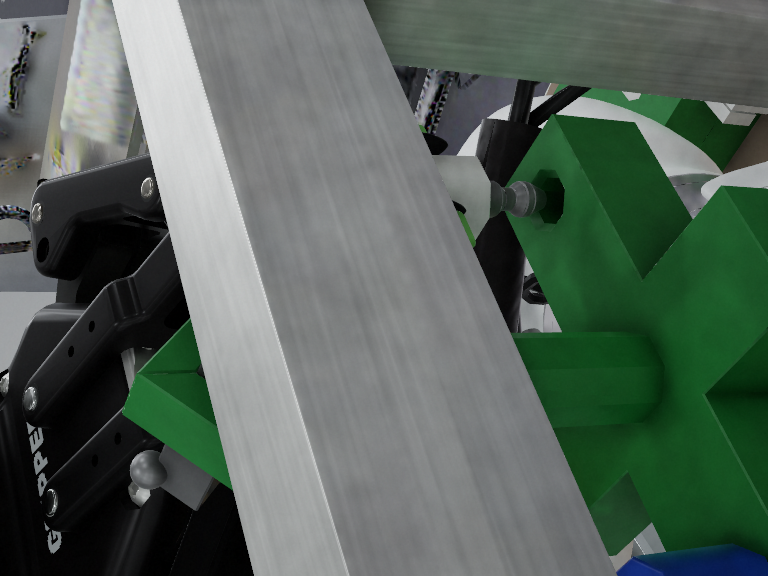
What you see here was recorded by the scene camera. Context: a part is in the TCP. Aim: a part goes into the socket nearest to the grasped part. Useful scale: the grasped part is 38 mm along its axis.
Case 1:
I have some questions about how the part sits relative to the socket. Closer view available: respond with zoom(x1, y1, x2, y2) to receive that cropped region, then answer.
zoom(420, 90, 610, 280)
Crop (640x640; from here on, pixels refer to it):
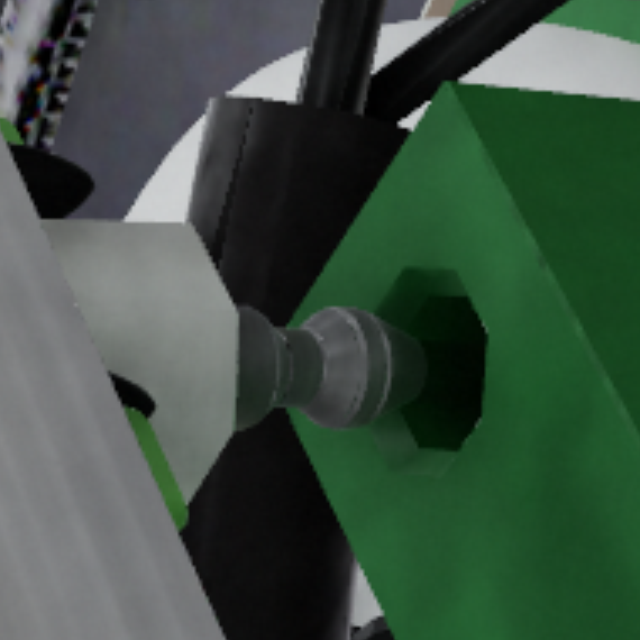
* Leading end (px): [410, 368]
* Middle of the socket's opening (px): [422, 371]
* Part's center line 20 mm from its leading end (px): [117, 366]
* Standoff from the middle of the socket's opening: 0.8 mm
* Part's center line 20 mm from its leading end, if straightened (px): [116, 351]
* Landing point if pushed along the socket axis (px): [421, 369]

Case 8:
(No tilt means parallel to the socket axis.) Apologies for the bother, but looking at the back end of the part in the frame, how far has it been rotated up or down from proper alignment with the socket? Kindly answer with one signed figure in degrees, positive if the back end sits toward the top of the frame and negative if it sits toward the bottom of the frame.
-2.3°

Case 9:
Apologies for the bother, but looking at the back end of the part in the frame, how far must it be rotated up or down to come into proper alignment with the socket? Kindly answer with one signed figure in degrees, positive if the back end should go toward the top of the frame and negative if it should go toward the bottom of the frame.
+2.3°

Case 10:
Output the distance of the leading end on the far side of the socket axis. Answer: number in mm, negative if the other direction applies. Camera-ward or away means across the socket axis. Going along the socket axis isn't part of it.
+0.1

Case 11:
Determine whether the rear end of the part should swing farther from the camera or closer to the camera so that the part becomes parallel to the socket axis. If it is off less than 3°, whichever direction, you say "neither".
neither

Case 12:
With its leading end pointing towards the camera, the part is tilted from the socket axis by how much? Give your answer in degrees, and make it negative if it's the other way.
-0.6
